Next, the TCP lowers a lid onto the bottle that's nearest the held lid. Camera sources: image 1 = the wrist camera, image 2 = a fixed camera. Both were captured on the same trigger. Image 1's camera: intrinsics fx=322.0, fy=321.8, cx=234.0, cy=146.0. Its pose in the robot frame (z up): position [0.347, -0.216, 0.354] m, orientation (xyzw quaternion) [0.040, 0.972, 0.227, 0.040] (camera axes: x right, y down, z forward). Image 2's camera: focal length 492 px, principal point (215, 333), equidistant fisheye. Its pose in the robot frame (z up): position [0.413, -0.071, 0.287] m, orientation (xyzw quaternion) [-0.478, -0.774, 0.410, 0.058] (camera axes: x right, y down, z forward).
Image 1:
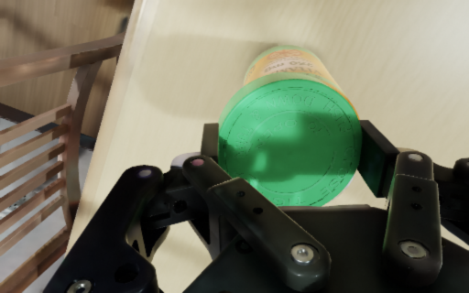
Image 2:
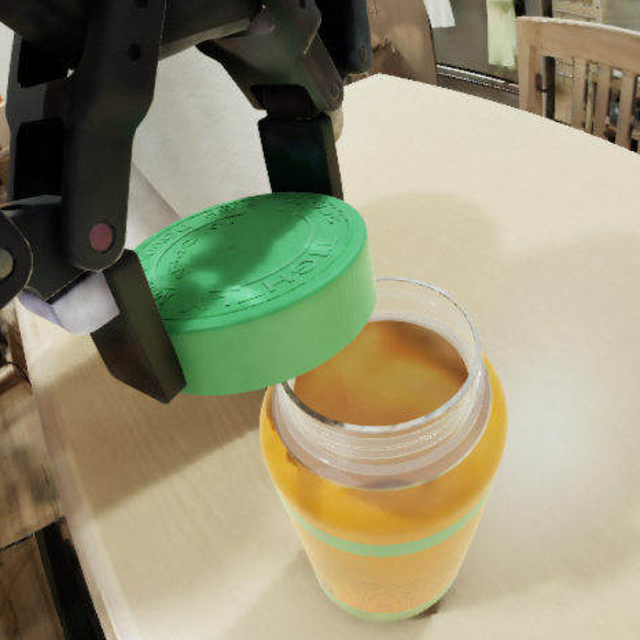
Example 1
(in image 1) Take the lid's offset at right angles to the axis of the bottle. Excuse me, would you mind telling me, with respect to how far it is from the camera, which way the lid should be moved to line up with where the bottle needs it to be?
Farther from the camera
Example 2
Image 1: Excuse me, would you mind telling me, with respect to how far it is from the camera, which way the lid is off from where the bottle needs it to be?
Too near the camera
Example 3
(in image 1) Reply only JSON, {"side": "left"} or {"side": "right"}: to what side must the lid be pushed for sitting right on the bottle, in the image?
{"side": "right"}
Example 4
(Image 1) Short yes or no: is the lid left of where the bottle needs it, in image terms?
Yes
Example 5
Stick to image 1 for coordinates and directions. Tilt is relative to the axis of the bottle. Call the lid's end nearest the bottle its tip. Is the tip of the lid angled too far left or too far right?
Too far left
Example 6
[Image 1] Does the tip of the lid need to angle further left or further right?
Further right
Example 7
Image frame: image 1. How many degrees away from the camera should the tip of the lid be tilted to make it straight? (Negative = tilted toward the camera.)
-3°
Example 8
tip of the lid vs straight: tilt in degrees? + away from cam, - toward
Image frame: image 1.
+3°
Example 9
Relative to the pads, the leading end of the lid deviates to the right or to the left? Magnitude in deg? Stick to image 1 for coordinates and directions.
left, 1°
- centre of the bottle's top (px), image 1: (305, 168)
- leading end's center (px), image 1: (282, 140)
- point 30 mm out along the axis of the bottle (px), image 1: (312, 197)
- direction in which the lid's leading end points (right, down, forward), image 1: [-0.05, -0.37, 0.93]
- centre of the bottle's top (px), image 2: (378, 343)
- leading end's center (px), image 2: (248, 304)
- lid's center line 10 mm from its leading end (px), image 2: (238, 273)
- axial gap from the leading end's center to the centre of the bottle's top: 2.10 cm
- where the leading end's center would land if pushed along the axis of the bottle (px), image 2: (266, 355)
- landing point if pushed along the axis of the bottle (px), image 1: (279, 124)
